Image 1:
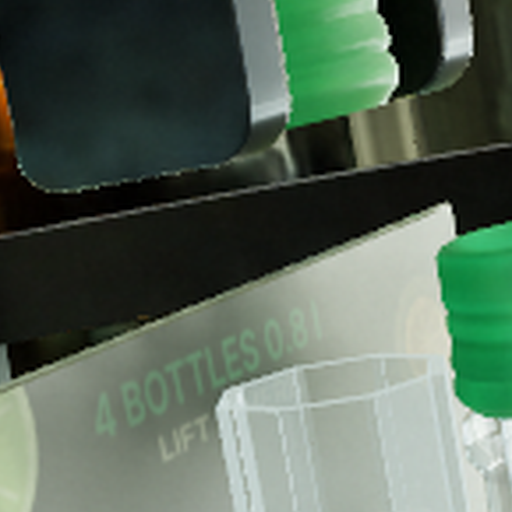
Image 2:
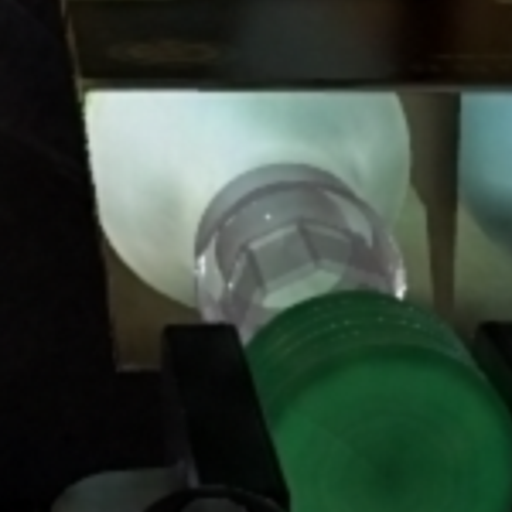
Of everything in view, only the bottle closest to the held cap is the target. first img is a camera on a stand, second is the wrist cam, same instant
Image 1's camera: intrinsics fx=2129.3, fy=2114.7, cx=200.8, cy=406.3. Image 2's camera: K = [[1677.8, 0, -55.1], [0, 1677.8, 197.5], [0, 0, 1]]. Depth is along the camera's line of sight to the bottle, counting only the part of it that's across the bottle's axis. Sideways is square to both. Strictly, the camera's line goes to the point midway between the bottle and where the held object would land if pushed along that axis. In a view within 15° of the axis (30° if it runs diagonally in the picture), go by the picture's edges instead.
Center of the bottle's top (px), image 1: (332, 381)
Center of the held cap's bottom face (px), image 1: (251, 136)
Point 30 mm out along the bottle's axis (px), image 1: (269, 23)
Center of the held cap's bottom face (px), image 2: (346, 404)
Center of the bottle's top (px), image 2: (324, 341)
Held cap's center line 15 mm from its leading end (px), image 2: (379, 465)
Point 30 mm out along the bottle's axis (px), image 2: (378, 467)
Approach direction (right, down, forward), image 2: [0.04, -0.32, 0.95]
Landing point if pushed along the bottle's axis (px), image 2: (311, 321)
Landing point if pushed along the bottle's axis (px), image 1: (297, 387)

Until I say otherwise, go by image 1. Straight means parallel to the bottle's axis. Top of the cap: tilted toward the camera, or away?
Away

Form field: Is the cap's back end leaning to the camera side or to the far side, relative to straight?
The back end leans 3° to the far side.

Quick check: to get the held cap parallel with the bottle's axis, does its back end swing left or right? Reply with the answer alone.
Right
